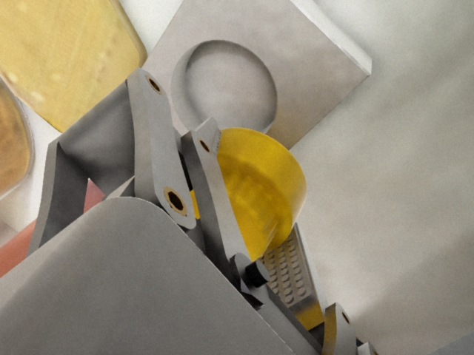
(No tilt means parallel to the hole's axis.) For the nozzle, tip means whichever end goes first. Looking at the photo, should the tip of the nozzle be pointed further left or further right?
It should be pointed further left.
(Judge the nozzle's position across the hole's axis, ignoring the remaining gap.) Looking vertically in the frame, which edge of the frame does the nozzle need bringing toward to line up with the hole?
The top edge
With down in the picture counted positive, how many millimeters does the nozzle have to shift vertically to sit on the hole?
-28.2 mm
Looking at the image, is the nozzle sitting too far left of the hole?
No
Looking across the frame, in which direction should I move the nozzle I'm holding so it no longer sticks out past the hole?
To the left.
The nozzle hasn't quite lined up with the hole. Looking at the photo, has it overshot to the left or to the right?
It has overshot to the right.
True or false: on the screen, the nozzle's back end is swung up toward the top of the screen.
False
